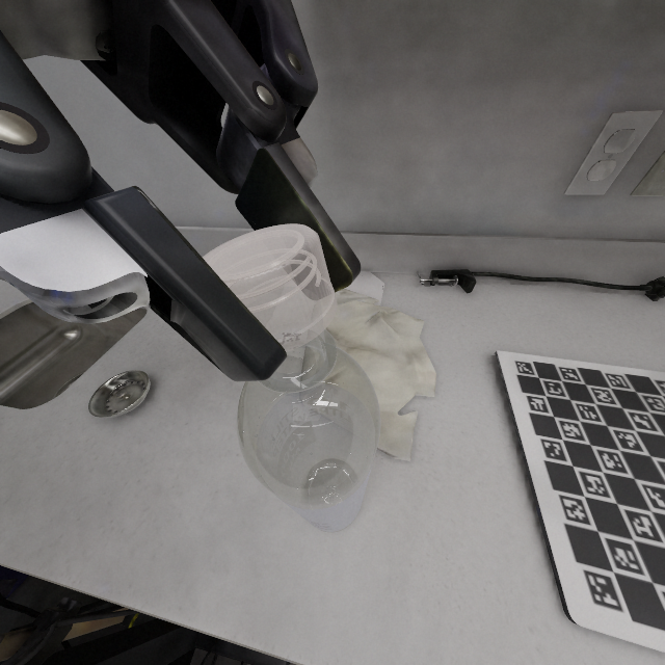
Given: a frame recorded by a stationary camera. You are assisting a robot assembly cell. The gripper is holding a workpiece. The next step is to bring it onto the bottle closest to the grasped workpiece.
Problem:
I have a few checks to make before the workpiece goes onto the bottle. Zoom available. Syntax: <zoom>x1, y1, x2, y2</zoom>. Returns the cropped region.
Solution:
<zoom>150, 200, 400, 450</zoom>
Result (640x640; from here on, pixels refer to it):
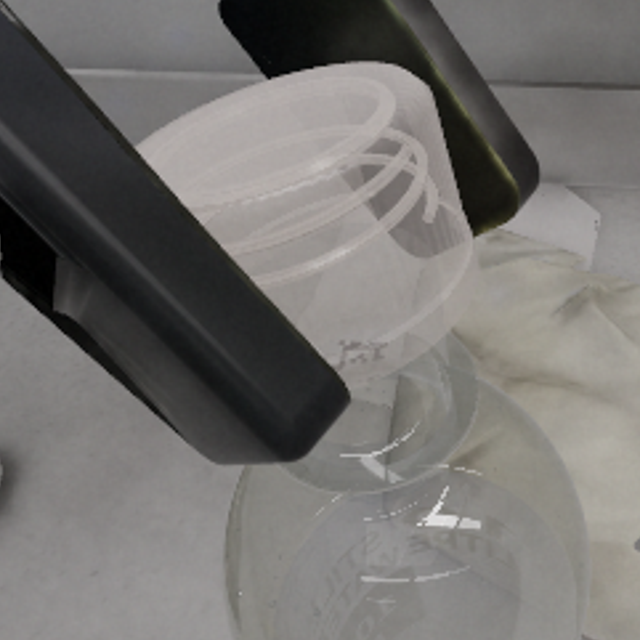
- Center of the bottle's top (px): (366, 383)
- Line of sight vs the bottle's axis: 41.2°

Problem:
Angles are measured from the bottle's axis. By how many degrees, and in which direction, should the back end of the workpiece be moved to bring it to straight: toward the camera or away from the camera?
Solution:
7.0°, toward the camera

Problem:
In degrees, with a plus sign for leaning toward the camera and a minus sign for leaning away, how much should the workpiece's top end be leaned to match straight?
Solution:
+7.0°
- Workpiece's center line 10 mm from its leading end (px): (306, 216)
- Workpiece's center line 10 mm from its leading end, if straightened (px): (322, 218)

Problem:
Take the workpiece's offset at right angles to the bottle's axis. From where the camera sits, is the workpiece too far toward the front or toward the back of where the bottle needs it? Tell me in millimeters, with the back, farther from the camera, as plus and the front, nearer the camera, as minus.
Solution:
-3.8 mm

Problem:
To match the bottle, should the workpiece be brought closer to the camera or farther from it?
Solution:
Farther

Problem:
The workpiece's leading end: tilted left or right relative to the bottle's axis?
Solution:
Right

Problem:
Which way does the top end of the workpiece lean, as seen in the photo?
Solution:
Left
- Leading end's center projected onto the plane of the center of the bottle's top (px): (371, 403)
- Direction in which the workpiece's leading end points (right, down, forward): [0.22, 0.72, 0.66]
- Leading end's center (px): (342, 293)
